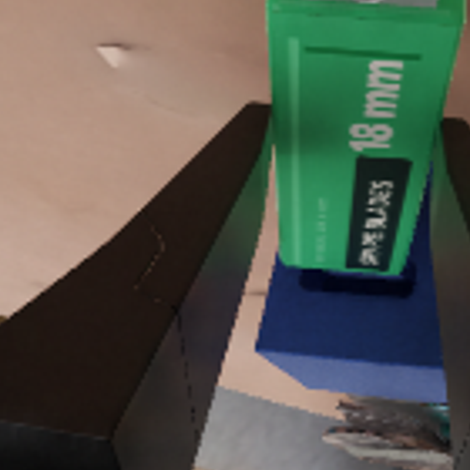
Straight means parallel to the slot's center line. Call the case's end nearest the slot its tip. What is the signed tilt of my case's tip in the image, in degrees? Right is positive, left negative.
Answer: -20.4°
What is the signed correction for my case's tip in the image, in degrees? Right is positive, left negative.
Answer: 20.4°
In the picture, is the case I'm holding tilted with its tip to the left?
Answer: Yes
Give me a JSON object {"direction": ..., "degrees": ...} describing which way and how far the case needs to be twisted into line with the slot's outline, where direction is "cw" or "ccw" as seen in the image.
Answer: {"direction": "cw", "degrees": 6.6}
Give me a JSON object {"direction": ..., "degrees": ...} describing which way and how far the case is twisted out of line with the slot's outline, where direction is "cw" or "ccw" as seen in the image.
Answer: {"direction": "ccw", "degrees": 6.6}
